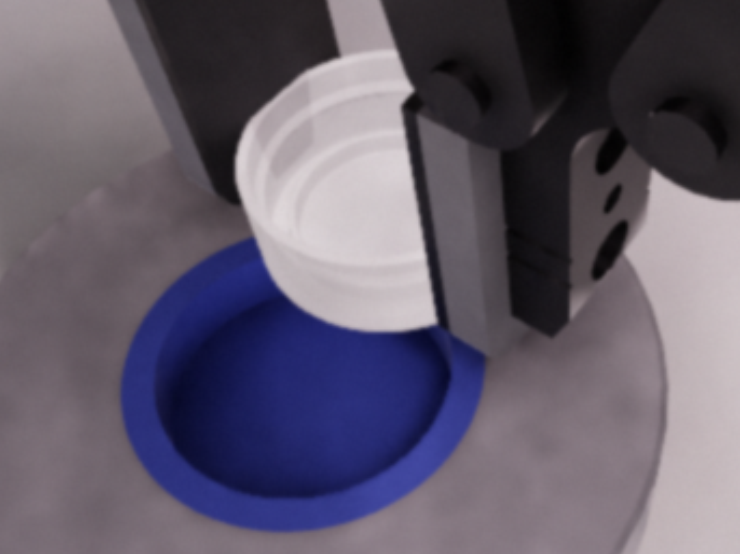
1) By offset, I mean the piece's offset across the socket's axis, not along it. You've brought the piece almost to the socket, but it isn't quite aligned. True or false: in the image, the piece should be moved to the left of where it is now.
True
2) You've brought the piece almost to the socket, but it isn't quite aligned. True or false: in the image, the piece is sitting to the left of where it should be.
False
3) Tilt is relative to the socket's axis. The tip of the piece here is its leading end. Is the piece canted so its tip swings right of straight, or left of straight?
Right
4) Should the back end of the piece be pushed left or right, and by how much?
Right, 2°
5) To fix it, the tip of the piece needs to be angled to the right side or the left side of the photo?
It needs to be angled to the left side.
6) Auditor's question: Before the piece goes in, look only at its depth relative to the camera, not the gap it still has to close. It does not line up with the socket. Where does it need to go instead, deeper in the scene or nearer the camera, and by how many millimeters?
Nearer the camera, 16 mm
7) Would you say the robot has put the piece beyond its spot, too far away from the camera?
Yes
